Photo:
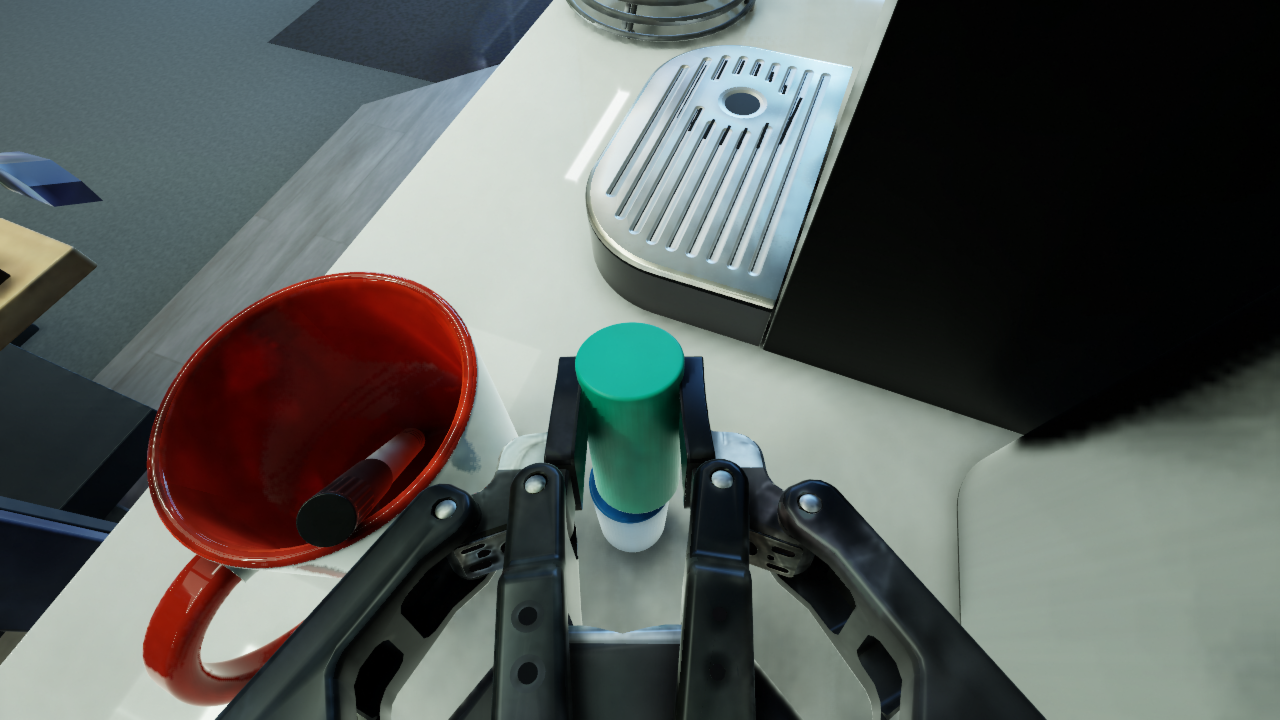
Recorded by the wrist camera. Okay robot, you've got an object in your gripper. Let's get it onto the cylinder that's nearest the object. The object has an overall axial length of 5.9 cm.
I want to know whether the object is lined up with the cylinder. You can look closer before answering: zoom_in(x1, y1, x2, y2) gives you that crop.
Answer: zoom_in(480, 330, 750, 600)
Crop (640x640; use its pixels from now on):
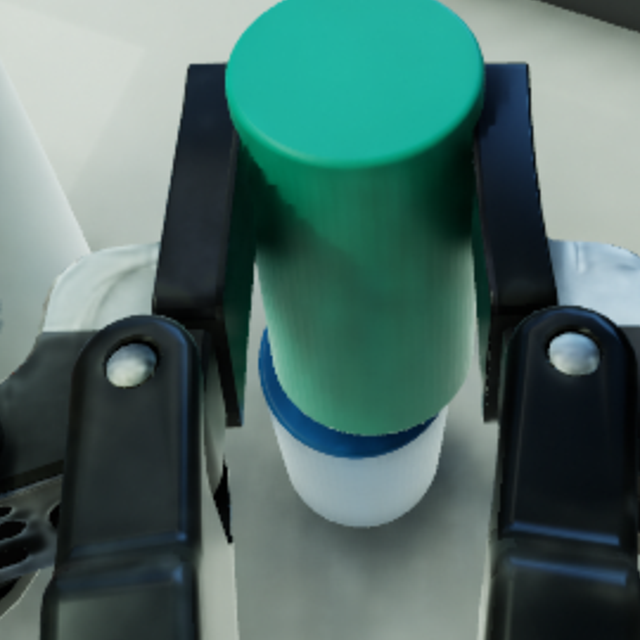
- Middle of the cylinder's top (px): (356, 356)
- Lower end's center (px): (373, 345)
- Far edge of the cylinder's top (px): (350, 262)
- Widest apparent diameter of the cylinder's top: 198 px
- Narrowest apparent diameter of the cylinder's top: 191 px
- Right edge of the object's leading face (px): (472, 338)
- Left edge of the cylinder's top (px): (256, 363)
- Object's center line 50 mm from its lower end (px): (357, 118)
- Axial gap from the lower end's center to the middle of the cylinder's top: 4.2 mm
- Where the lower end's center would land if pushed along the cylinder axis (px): (373, 354)
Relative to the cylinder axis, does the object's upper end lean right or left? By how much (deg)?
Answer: 0°
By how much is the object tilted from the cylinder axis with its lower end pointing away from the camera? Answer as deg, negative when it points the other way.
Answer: -15
